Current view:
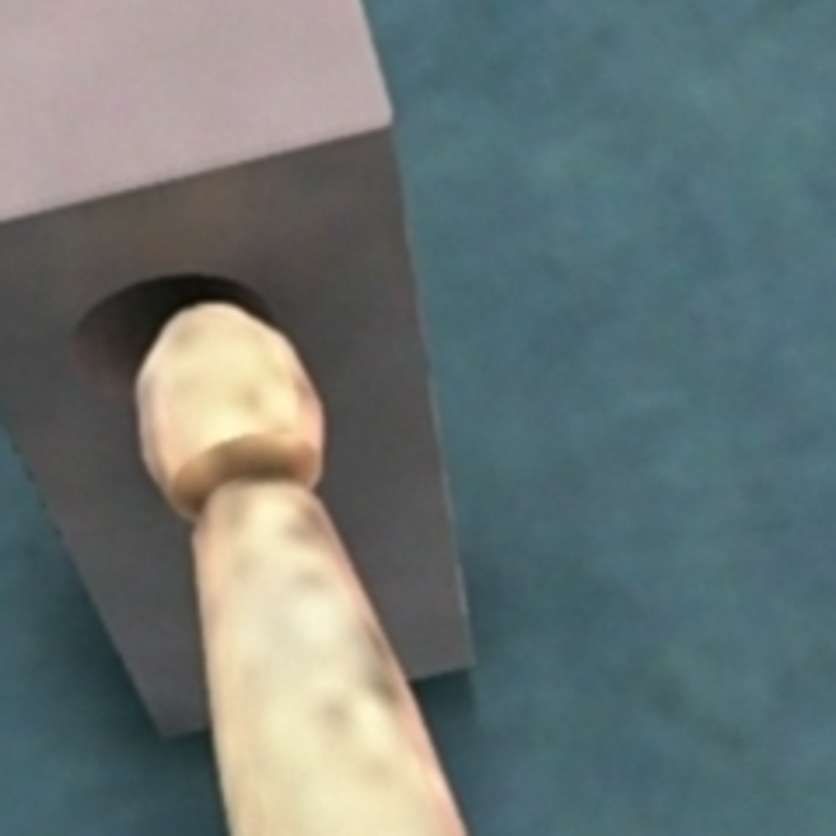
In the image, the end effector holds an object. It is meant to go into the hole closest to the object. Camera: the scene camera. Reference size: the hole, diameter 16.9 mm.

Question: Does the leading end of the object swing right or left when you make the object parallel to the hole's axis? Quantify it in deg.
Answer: right, 3 deg
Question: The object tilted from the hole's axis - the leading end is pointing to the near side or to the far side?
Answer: far side
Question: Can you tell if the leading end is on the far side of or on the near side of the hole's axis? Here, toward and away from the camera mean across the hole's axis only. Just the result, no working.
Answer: near side
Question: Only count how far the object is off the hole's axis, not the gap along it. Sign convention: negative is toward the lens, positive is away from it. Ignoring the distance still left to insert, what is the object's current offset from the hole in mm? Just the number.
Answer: -5.2
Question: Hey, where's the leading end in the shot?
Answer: [199, 317]
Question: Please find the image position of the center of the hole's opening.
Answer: [172, 340]
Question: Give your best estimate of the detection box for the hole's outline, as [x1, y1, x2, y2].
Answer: [69, 273, 275, 402]
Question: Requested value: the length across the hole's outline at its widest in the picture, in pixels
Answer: 209 px
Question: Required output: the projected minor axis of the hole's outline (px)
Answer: 125 px
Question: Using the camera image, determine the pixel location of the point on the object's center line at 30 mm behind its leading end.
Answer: [290, 639]
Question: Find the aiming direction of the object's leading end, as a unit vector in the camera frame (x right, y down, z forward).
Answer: [-0.24, -0.82, 0.52]
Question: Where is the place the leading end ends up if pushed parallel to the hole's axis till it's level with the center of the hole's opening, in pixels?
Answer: [195, 296]
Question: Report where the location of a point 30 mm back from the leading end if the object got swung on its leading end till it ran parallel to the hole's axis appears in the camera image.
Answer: [268, 650]
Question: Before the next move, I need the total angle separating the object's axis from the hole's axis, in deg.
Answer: 4 deg
